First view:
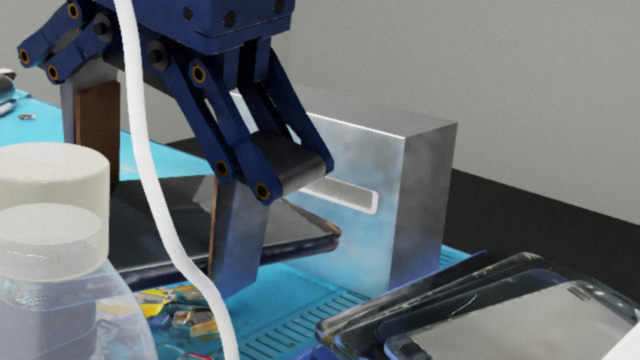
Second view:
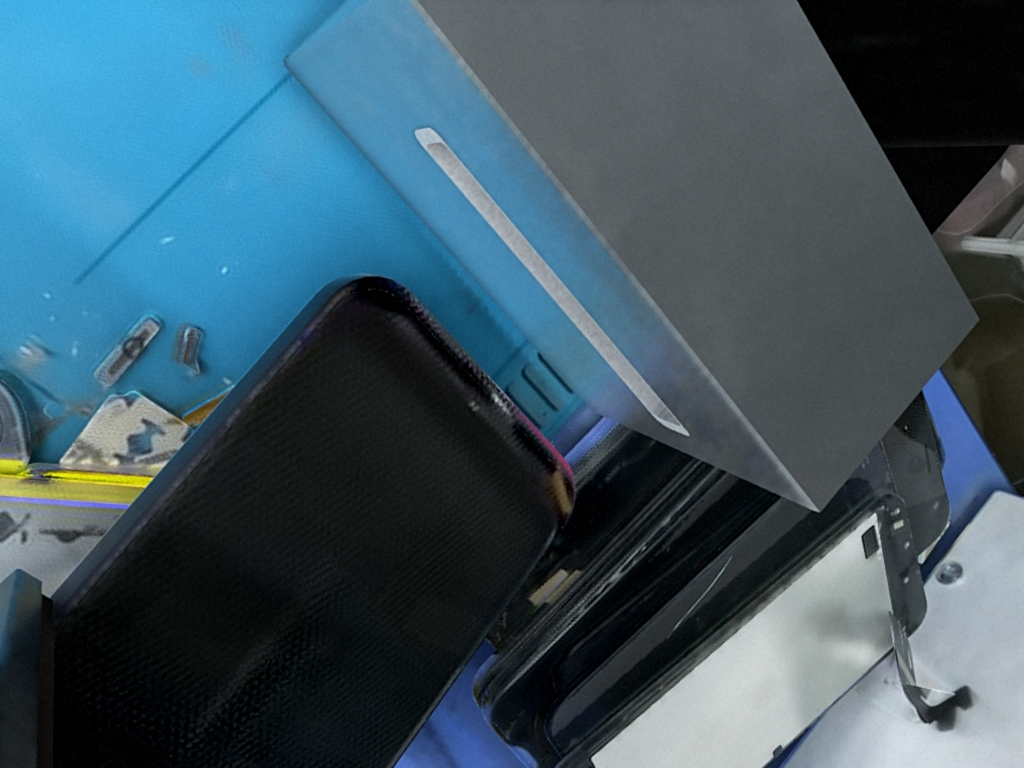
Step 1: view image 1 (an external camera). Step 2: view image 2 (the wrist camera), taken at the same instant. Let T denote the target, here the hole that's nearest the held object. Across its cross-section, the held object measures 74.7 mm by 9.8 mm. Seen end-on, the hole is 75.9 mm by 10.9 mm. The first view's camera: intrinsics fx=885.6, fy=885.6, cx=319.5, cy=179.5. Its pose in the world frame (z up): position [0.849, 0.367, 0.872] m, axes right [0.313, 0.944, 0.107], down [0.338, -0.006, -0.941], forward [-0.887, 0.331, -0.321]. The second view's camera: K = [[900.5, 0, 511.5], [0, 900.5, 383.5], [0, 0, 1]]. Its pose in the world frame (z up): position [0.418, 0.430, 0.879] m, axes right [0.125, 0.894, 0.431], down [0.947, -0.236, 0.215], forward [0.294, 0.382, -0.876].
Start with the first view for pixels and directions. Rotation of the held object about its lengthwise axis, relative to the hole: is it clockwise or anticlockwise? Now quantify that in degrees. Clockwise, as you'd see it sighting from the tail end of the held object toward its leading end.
clockwise, 8°
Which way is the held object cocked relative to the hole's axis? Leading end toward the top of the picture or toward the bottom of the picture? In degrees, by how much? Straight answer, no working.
down, 7°
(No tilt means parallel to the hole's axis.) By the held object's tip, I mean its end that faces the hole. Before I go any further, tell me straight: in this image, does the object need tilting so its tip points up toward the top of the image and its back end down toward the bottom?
Yes
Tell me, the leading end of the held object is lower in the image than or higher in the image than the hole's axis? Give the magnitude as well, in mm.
lower, 9.3 mm
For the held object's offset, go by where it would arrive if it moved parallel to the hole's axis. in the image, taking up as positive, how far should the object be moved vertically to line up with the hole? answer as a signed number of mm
+9.3 mm
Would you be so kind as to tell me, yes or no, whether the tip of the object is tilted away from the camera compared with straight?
Yes
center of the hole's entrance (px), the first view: (309, 182)
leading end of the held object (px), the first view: (288, 209)
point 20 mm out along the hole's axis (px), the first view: (284, 191)
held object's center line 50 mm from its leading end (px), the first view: (220, 218)
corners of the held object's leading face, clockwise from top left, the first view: (244, 176), (342, 227), (336, 245), (239, 193)
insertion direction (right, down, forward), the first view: [0.61, -0.19, 0.77]
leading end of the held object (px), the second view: (486, 379)
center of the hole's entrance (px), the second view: (561, 295)
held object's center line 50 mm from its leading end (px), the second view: (324, 586)
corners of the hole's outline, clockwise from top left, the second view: (422, 144), (443, 141), (683, 427), (653, 415)
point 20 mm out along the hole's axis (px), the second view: (491, 370)
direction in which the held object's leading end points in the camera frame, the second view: [0.59, -0.76, 0.28]
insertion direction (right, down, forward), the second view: [0.67, -0.73, 0.15]
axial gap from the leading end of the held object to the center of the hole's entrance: 20.7 mm
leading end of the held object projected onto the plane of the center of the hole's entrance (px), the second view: (554, 305)
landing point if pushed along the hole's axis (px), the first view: (315, 200)
